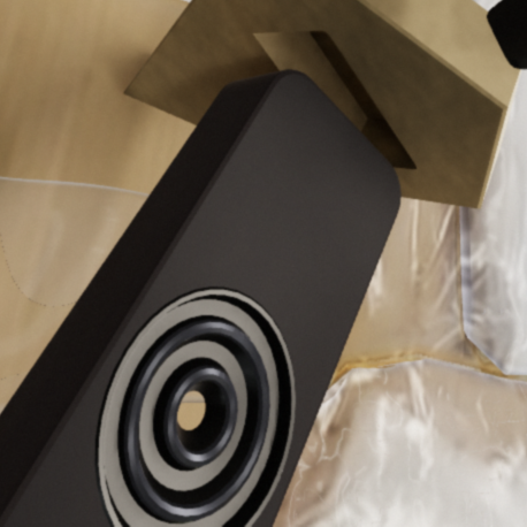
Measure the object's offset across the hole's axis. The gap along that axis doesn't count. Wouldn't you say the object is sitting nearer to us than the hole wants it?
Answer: No
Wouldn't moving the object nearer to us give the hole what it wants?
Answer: Yes
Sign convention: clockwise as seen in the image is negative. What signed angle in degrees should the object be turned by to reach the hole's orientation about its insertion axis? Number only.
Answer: -12
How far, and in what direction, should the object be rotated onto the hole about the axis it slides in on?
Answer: 12 degrees clockwise
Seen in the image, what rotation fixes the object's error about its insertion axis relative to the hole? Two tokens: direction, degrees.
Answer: clockwise 12
